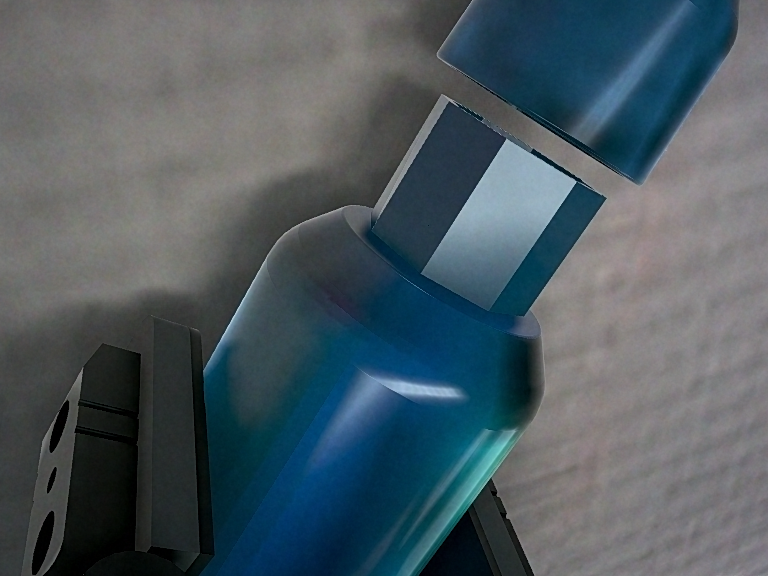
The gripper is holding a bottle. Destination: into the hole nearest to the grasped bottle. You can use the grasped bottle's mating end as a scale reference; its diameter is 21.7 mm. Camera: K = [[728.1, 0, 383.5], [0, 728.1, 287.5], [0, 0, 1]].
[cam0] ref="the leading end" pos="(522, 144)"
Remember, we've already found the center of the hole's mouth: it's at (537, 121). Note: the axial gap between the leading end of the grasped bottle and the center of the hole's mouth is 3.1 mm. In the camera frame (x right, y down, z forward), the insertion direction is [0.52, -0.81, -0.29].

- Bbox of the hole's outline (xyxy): [450, 65, 624, 177]
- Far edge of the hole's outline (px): (536, 121)
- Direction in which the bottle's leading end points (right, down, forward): [0.50, -0.82, -0.28]
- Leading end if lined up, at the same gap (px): (522, 143)
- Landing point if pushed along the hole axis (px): (537, 121)

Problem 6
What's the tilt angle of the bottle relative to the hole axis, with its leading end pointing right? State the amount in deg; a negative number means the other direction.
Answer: -1.0
